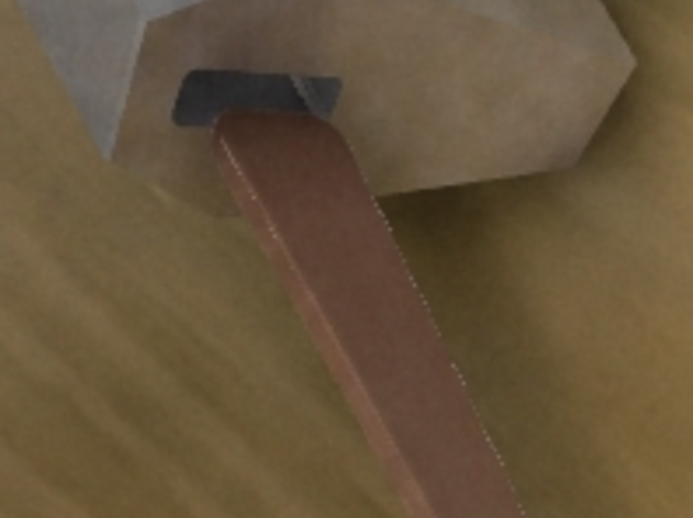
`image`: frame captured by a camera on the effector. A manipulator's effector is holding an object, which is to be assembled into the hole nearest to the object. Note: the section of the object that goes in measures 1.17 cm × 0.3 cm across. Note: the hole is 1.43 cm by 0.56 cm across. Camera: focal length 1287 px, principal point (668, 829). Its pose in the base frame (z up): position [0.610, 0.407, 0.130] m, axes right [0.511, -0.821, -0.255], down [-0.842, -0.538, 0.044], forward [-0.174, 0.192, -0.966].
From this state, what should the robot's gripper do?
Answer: Tilt the object's back end 2 deg to the right, pivoting on its leading end. Shift the object 1 mm nearer to the camera. Then guide it straight in.
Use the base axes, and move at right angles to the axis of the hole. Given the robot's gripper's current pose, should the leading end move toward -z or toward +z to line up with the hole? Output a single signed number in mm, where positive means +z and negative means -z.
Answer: 1
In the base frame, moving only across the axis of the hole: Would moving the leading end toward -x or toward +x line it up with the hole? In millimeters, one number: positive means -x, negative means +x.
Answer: -1
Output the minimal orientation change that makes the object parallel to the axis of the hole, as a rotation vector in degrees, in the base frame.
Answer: [2, -1, 2]
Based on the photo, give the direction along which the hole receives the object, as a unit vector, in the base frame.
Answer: [0.46, 0.89, 0.00]
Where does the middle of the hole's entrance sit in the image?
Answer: (259, 101)
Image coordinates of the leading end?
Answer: (266, 119)
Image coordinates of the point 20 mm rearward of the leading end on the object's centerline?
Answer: (371, 323)
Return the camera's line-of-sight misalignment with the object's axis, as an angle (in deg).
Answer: 51 deg
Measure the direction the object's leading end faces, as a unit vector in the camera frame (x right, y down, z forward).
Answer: [-0.46, -0.88, 0.12]
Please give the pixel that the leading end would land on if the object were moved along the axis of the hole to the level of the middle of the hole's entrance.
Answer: (263, 114)
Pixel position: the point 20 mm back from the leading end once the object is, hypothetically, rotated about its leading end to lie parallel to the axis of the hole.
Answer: (381, 321)
